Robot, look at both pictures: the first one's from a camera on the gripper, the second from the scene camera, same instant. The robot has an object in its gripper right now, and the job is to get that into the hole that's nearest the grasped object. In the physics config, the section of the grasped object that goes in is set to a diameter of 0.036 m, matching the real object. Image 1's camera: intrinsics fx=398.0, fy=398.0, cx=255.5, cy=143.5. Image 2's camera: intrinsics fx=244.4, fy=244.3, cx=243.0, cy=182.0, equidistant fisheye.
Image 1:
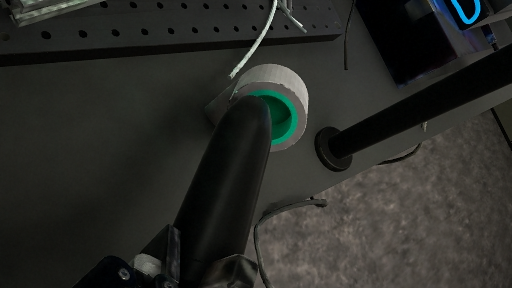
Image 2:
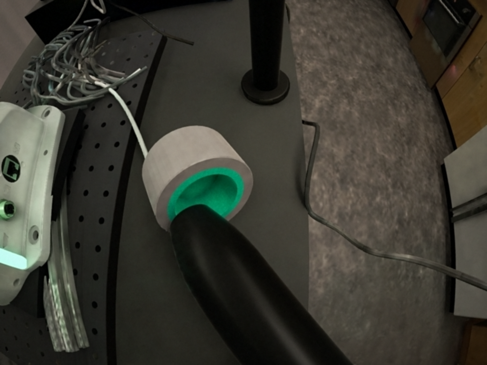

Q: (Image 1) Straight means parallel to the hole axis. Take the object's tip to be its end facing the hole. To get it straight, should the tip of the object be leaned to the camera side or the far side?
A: Lean it 10° to the far side.
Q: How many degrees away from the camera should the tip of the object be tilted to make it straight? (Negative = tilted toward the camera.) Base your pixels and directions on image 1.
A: 10°
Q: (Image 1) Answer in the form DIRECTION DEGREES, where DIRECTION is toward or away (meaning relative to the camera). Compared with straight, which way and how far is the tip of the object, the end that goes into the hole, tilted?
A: toward 10
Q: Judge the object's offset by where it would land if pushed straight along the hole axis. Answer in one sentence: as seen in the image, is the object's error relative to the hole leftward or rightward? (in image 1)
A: Its error is leftward.
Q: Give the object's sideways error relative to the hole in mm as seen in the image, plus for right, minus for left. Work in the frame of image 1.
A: -11.3 mm
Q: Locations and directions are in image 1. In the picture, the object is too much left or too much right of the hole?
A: Too much left
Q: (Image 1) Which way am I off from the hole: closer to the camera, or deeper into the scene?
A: Closer to the camera.
